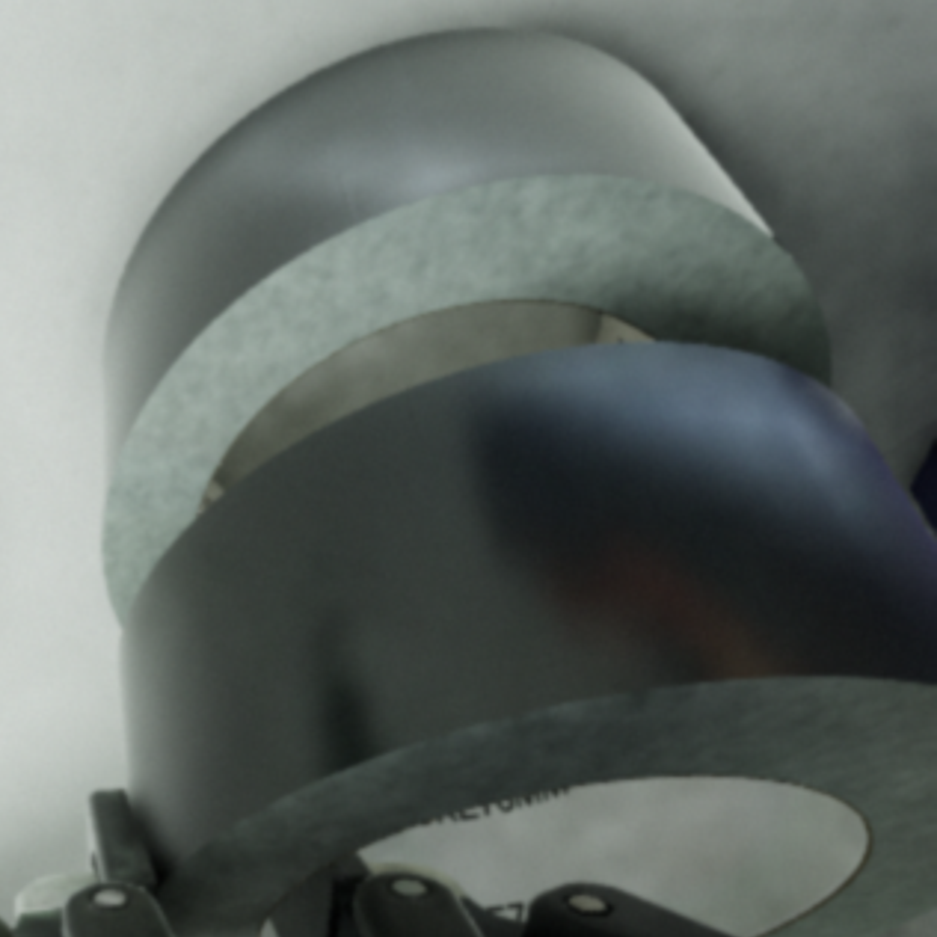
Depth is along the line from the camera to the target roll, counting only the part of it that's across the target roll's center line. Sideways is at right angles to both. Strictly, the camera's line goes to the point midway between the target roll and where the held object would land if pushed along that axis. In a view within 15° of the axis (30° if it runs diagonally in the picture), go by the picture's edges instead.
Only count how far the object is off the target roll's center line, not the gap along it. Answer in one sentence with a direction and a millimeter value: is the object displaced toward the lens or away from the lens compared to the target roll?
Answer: It is displaced 13.4 mm away from the lens.
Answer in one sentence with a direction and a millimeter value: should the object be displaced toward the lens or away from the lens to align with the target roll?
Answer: It should be displaced 13.4 mm toward the lens.
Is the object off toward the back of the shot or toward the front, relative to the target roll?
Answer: Toward the back
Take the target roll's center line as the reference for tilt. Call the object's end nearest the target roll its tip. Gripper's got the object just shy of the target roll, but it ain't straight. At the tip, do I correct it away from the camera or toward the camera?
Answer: Away
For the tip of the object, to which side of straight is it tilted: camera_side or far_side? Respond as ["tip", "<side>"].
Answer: ["tip", "camera_side"]
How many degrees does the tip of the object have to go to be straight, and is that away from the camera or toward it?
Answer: 7°, away from the camera
